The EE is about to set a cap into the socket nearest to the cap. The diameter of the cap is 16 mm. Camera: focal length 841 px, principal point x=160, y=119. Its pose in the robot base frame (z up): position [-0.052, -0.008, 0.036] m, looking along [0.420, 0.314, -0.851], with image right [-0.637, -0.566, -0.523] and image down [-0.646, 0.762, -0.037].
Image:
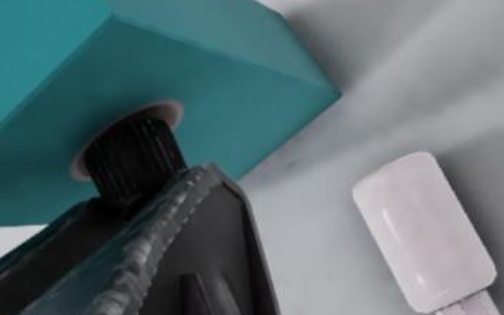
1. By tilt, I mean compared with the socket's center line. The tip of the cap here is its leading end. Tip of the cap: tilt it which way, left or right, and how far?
6° to the left
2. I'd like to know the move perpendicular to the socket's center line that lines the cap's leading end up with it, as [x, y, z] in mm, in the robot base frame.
[0.7, 3.8, -8.5]
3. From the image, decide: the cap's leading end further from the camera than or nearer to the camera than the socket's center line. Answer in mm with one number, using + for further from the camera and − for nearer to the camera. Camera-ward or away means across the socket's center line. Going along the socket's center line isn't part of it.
-9.4
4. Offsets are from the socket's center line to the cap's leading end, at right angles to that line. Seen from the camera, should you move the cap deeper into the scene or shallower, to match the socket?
Deeper
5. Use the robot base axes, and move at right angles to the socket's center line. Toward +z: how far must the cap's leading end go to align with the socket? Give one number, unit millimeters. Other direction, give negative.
-8.5
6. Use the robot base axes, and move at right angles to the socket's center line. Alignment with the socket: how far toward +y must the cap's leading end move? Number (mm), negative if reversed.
3.8
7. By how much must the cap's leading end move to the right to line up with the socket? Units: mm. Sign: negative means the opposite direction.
0.5
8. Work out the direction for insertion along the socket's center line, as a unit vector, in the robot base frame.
[0.98, -0.19, 0.00]
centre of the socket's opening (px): x=128, y=141
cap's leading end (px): x=125, y=142
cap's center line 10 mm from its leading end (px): x=149, y=191
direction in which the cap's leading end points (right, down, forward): [-0.42, -0.83, 0.37]
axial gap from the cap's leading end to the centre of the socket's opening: 3.3 mm
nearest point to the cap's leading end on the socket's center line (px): x=137, y=155
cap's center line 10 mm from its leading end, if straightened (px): x=155, y=188
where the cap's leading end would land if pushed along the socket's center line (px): x=115, y=127
